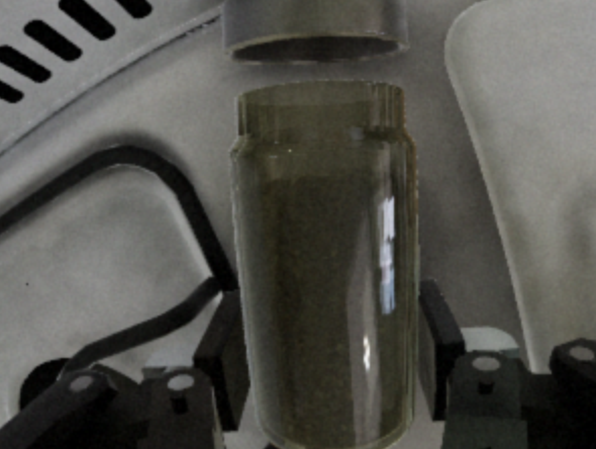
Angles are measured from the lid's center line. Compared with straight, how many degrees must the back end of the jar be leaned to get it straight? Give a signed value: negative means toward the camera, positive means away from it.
+5.3°
